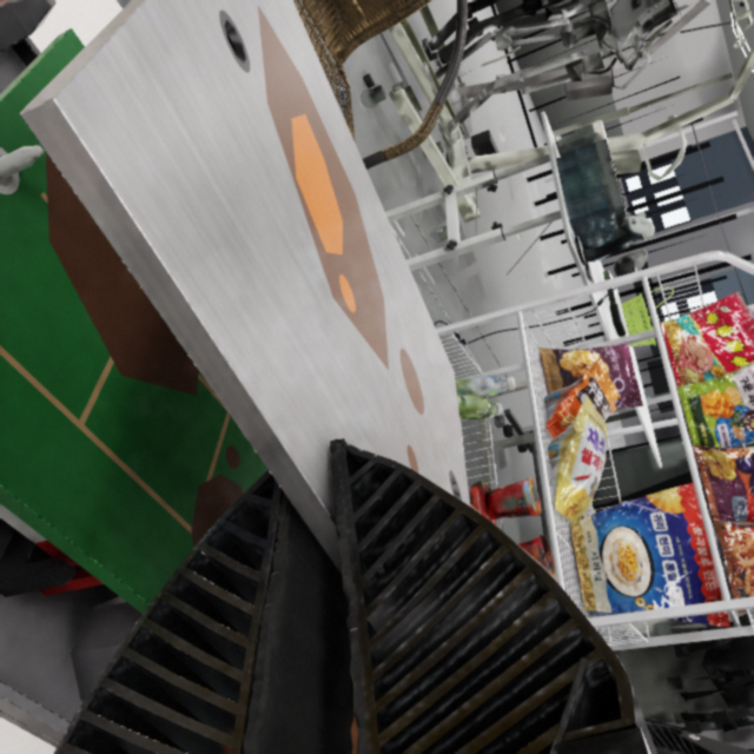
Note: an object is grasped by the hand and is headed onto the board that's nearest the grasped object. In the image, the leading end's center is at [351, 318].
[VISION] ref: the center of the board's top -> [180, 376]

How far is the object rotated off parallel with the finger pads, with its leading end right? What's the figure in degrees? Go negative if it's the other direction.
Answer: -88
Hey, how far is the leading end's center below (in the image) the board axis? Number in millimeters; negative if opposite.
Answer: -0.8
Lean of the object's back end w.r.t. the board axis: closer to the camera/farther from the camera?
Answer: Farther
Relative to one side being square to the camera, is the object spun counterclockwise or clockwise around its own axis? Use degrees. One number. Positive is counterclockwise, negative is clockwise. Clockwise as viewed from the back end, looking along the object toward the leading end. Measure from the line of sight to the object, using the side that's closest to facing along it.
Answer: +32
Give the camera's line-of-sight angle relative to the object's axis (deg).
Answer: 76°
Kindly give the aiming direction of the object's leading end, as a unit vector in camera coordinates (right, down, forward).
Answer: [-0.93, 0.29, 0.24]
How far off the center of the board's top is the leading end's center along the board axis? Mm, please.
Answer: 44.0 mm
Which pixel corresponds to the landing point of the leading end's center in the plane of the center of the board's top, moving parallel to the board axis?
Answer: [180, 373]
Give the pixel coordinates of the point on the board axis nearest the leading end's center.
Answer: [352, 322]
